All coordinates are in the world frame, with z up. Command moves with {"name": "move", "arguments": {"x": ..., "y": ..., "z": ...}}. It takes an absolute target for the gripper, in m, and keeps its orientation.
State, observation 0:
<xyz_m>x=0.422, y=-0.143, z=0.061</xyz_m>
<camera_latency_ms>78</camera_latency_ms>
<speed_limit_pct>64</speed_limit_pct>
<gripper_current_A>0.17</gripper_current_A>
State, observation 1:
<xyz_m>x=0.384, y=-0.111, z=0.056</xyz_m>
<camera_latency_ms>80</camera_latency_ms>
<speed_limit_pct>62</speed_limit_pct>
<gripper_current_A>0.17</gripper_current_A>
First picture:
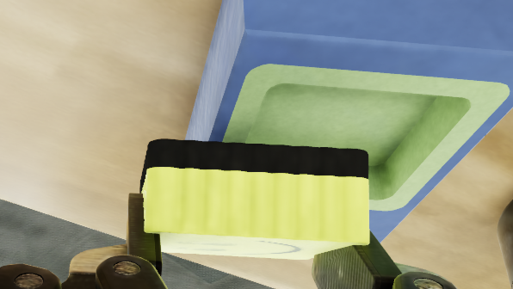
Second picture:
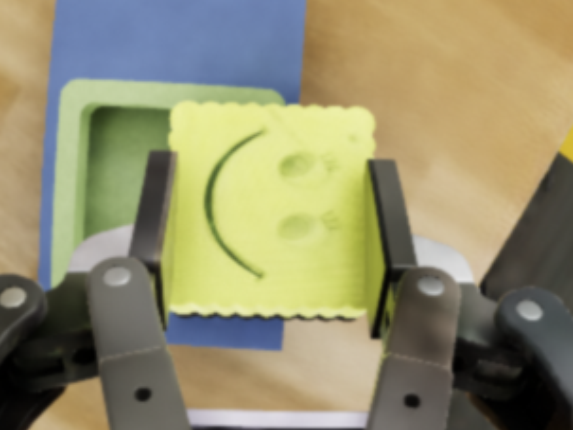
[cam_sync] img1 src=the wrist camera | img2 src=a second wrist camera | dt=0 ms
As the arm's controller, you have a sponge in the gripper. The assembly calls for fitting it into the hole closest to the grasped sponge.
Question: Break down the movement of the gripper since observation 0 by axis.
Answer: x=-0.038, y=0.032, z=-0.005
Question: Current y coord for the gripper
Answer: -0.111 m
